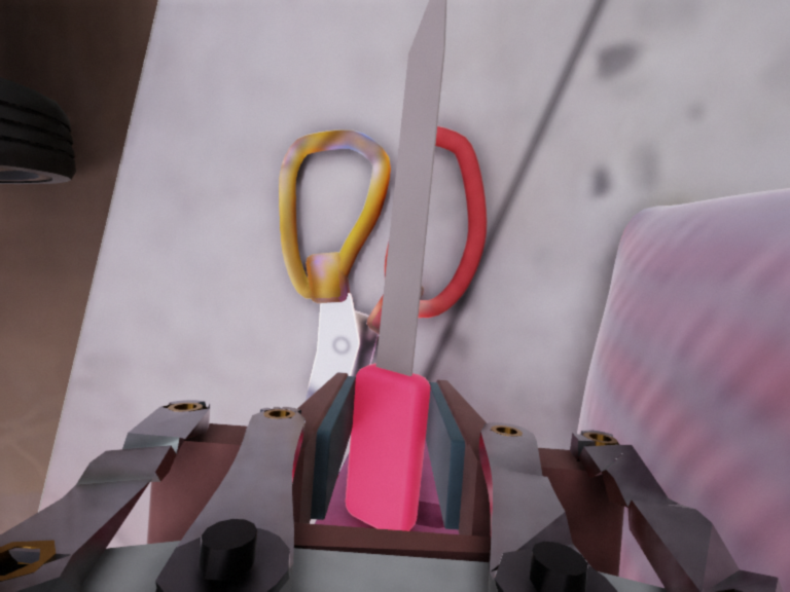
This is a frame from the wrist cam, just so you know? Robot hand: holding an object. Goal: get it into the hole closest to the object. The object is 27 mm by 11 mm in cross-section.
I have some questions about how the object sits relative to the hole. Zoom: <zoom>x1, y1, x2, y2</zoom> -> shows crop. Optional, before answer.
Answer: <zoom>100, 152, 540, 592</zoom>
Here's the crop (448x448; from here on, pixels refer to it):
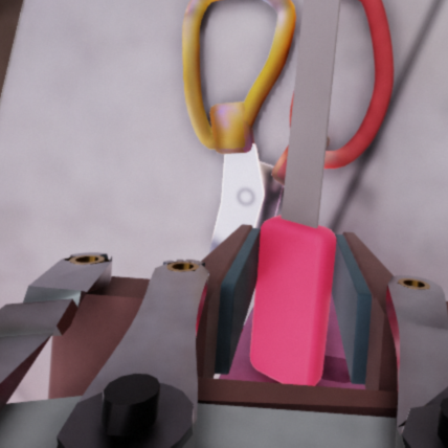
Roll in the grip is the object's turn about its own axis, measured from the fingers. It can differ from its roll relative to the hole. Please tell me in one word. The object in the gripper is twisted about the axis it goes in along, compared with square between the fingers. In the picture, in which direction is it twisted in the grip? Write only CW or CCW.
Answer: CW
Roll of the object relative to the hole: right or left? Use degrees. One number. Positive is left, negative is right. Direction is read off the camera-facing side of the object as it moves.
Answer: 22
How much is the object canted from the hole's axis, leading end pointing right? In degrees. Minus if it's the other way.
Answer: -1
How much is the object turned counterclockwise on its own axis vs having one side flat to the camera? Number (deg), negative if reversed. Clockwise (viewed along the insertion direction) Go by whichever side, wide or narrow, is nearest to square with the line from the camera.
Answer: -29
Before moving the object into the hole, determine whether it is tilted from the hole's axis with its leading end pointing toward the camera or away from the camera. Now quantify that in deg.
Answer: toward, 2°
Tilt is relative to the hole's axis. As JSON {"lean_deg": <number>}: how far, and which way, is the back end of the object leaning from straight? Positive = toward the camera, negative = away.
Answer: {"lean_deg": -2}
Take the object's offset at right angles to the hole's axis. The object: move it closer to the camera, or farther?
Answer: Farther
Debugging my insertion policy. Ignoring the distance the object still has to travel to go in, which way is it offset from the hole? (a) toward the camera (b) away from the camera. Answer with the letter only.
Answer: a
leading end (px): (284,375)
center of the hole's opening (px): (314,365)
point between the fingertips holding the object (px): (295,259)
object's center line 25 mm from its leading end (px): (290,311)
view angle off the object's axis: 53°
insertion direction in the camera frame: [-0.08, 0.98, 0.18]
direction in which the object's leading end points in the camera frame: [-0.09, 0.99, 0.14]
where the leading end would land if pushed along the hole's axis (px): (284,378)
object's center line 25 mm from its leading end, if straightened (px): (289,313)
